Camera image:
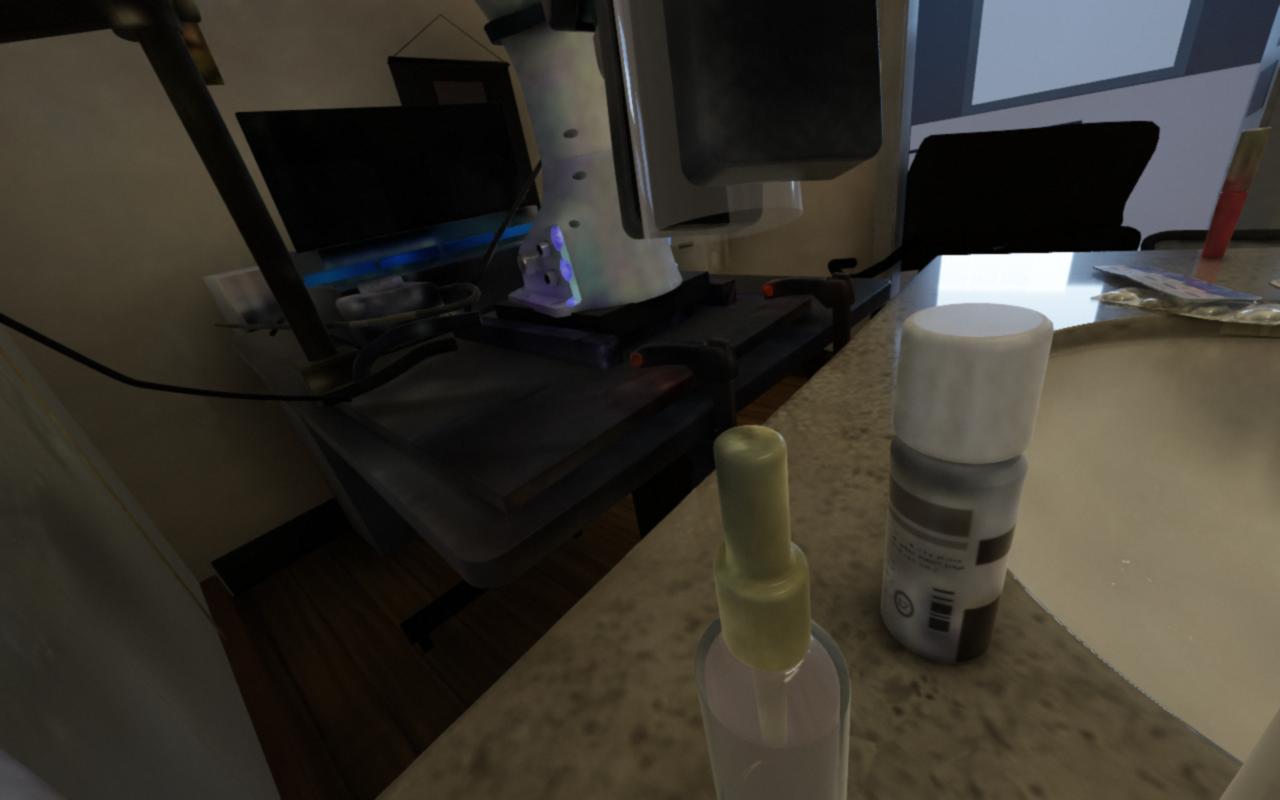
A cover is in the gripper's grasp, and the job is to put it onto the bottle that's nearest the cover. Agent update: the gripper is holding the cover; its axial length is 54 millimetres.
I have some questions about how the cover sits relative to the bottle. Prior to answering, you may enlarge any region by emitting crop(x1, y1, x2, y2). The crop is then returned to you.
crop(610, 120, 1000, 510)
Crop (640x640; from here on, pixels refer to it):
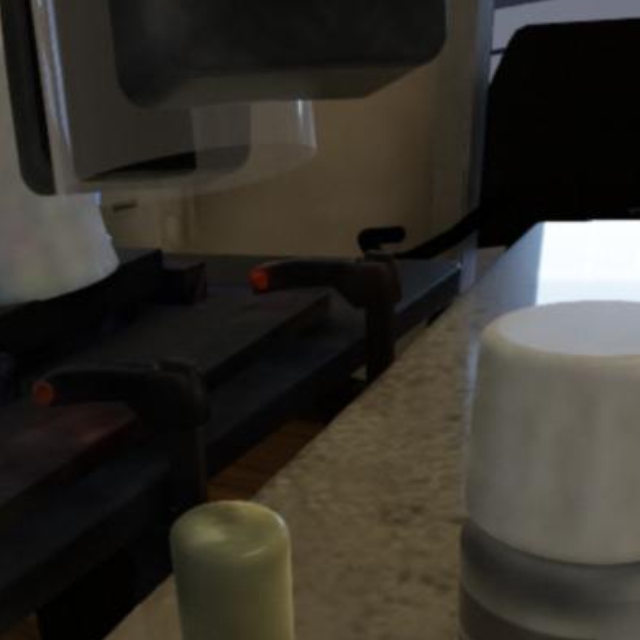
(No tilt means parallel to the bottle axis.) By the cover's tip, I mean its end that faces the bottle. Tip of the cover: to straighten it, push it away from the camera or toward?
Away
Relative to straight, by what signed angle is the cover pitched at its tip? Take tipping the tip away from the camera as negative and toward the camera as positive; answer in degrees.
+16°
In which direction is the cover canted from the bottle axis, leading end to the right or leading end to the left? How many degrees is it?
1° right
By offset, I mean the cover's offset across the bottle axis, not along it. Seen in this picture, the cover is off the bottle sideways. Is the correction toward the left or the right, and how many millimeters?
Toward the right, 1 mm
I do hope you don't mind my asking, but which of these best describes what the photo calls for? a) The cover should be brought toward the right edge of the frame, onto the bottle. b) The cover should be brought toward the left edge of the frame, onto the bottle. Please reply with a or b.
a
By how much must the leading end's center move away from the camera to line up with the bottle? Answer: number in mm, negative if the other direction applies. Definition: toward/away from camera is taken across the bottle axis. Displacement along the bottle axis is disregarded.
1
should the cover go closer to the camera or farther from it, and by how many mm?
farther from the camera, 1 mm
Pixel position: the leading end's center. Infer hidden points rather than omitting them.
(182, 179)
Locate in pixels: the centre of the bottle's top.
(227, 525)
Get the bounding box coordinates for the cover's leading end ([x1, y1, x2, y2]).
[56, 143, 316, 206]
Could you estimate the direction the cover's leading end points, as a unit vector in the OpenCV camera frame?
[0.13, 0.98, 0.16]
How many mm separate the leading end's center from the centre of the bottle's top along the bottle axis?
34 mm
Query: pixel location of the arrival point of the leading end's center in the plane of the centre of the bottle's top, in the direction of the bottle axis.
(213, 531)
